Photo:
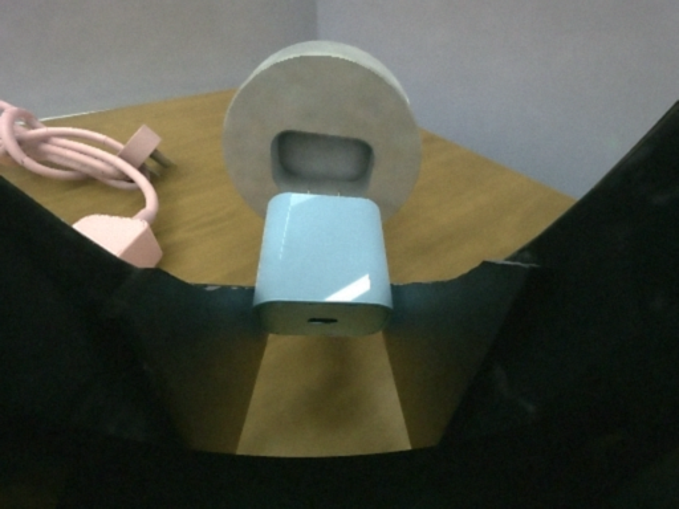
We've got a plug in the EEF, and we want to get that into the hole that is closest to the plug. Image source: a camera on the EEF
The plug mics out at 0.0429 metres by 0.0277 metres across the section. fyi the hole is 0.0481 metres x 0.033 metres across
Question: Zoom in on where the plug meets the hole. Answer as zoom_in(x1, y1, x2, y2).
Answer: zoom_in(130, 60, 480, 410)
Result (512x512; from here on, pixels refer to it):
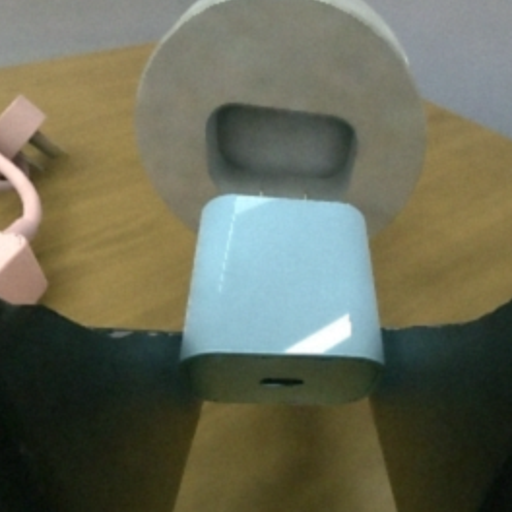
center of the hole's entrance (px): (280, 159)
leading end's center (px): (283, 194)
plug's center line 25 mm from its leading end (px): (282, 261)
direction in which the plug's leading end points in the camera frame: [-0.03, -0.82, 0.57]
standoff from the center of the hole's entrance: 19.6 mm
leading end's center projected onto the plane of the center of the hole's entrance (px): (287, 160)

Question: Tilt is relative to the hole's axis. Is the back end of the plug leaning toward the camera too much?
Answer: No

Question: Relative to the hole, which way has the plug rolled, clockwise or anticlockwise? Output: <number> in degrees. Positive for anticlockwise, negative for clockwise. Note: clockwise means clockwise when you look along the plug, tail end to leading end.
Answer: -1

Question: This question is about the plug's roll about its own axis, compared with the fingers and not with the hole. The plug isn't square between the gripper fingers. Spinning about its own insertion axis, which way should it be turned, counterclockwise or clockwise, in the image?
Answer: counterclockwise

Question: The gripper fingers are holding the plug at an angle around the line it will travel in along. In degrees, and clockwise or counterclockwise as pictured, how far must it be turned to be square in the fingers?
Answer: 6 degrees, counterclockwise

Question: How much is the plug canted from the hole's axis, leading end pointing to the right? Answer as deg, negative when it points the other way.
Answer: -5
